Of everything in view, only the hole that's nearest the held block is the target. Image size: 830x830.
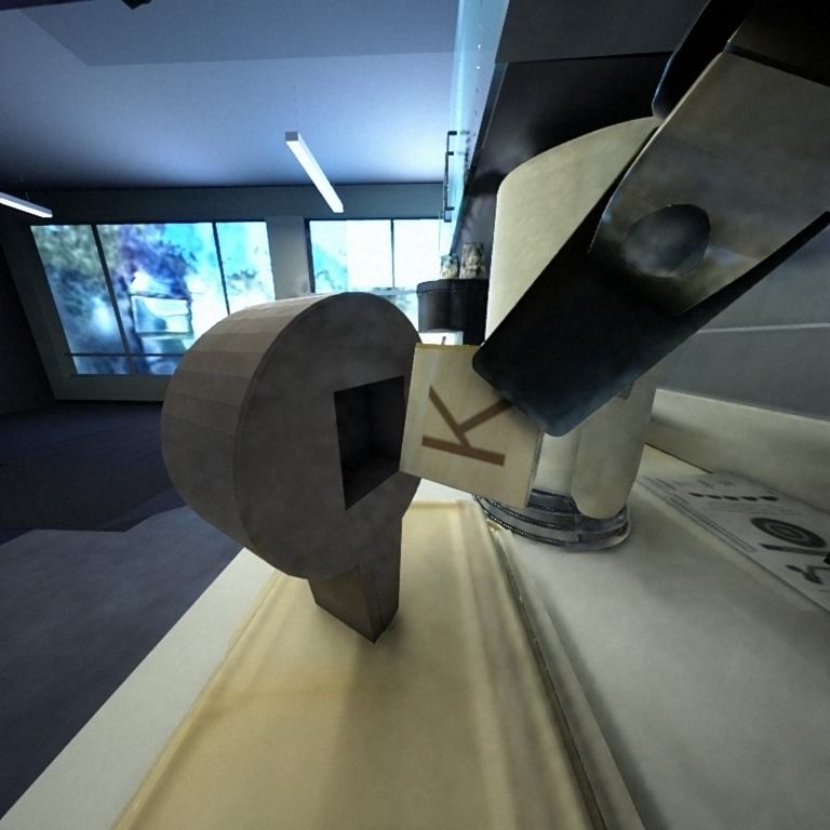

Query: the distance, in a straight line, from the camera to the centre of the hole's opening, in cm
8.3 cm
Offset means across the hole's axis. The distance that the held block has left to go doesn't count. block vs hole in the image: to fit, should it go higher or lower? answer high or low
low
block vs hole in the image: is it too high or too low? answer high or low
high
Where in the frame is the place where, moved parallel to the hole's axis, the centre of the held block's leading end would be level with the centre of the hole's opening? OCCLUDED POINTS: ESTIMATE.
(386, 401)
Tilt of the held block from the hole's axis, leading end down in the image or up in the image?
up
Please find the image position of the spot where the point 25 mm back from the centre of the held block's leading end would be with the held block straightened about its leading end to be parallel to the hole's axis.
(526, 420)
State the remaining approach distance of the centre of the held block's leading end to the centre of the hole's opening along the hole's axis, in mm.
16.0 mm
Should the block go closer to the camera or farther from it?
Closer
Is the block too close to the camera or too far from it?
Too far
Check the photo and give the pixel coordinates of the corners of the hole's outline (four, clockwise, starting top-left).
(333, 391), (403, 375), (406, 464), (345, 511)
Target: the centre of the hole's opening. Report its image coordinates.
(377, 436)
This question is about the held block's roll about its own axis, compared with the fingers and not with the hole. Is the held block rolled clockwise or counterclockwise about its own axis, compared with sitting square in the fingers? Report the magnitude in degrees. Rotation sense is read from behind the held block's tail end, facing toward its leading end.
clockwise, 10°
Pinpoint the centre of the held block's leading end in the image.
(432, 408)
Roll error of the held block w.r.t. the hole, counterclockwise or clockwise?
clockwise
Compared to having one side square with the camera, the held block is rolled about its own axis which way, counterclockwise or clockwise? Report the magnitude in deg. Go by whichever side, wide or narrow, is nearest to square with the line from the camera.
counterclockwise, 5°
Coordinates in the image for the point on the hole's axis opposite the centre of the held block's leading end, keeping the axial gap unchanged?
(423, 446)
